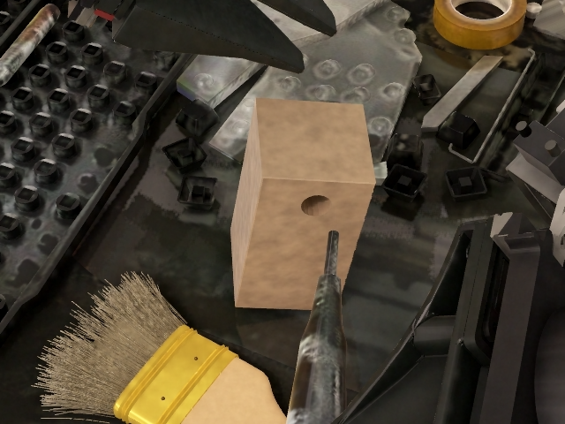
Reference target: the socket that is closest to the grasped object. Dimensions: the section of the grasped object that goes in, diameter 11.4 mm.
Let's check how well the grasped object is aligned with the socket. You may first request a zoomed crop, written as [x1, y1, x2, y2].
[230, 160, 410, 340]
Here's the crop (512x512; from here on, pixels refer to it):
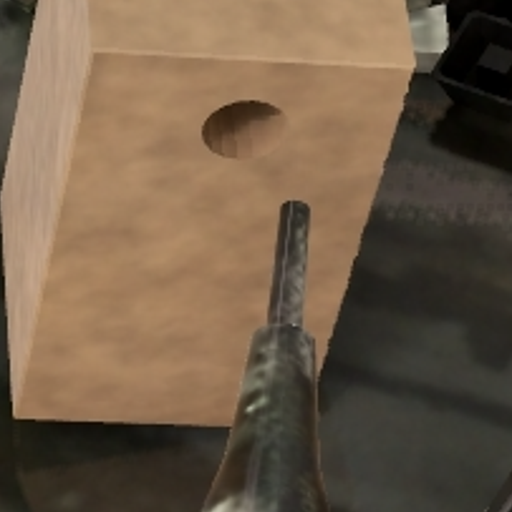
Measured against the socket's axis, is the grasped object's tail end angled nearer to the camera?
No
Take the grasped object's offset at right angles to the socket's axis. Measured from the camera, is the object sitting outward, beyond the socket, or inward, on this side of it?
Outward
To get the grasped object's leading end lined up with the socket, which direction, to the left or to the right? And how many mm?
Left, 6 mm
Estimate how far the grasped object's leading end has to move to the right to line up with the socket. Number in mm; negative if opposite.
-6
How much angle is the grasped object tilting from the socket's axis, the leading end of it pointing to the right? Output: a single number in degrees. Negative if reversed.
10
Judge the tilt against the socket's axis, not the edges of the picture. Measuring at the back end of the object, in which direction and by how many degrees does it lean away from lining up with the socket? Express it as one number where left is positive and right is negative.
+10°
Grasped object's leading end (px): [295, 209]
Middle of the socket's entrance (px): [245, 130]
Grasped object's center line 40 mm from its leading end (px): [273, 445]
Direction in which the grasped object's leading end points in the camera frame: [0.10, -0.79, 0.60]
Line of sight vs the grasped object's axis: 54°
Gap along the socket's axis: 15 mm
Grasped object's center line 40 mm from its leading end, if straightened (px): [324, 432]
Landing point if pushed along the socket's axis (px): [285, 133]
